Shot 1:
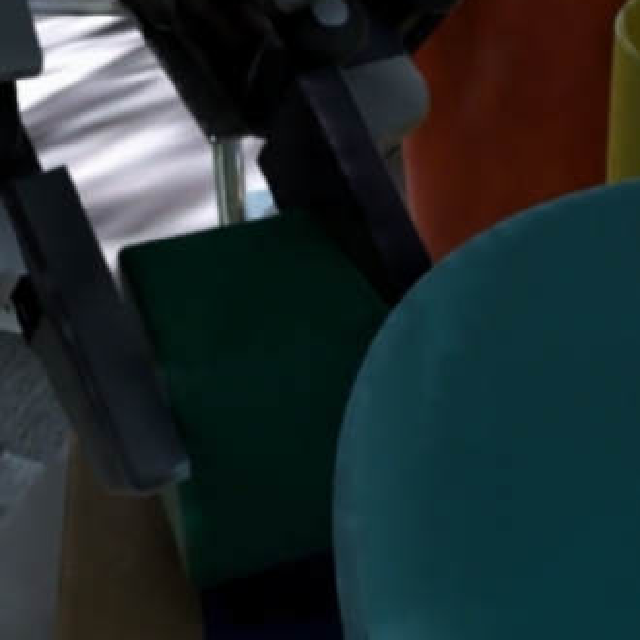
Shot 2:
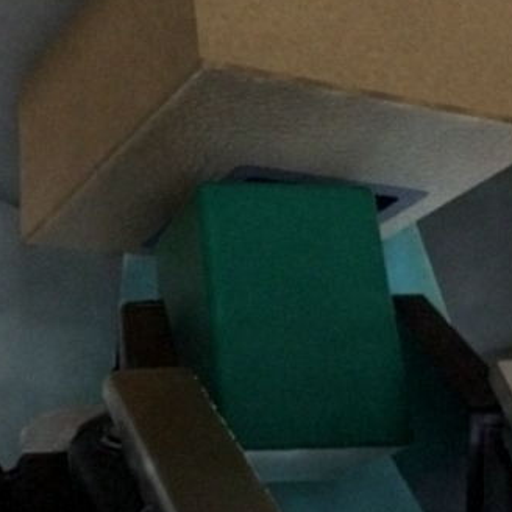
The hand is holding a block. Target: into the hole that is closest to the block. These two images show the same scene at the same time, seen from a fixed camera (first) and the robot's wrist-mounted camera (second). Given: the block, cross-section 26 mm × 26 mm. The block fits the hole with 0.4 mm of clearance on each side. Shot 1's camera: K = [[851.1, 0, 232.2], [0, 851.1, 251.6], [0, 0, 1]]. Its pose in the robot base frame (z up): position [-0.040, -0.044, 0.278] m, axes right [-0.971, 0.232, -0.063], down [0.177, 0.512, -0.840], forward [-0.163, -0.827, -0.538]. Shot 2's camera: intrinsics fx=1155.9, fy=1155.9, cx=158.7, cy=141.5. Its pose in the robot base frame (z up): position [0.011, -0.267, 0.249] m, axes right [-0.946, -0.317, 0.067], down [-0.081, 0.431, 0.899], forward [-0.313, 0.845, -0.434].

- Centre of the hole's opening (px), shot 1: (318, 526)
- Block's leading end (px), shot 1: (256, 489)
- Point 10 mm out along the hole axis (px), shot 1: (317, 475)
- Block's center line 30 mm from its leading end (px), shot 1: (247, 318)
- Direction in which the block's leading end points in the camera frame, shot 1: [0.05, 0.84, 0.54]
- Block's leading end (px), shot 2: (258, 215)
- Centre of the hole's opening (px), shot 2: (280, 220)
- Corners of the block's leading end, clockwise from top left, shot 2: (197, 177), (376, 183), (310, 248), (151, 245)
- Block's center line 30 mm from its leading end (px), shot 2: (282, 421)
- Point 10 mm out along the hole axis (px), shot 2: (288, 282)
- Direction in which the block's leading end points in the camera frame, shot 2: [-0.07, -0.90, 0.42]
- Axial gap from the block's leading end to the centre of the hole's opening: 0.23 cm
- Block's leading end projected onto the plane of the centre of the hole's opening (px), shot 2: (257, 201)
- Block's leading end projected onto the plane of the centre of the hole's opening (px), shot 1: (257, 501)

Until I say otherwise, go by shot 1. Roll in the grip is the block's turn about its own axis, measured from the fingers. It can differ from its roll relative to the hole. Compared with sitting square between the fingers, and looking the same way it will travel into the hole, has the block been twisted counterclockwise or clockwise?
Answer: clockwise

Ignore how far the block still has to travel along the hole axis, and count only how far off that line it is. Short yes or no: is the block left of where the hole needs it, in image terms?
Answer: Yes

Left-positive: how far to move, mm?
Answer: -8.2 mm

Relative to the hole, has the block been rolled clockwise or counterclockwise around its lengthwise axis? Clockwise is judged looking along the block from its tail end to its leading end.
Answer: Counterclockwise

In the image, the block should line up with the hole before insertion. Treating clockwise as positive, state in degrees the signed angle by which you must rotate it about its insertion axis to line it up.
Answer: +12°

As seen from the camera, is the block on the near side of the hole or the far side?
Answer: far

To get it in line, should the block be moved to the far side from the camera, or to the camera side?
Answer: To the camera side, 4.6 mm.

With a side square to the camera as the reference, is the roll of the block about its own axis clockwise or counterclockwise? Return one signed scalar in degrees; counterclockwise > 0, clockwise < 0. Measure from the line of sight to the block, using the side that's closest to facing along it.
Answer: 17

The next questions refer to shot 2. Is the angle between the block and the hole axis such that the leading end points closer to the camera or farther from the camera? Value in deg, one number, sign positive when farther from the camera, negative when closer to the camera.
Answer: -1

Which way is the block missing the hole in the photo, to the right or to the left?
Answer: It's missing it to the left.

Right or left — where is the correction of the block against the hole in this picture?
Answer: Right
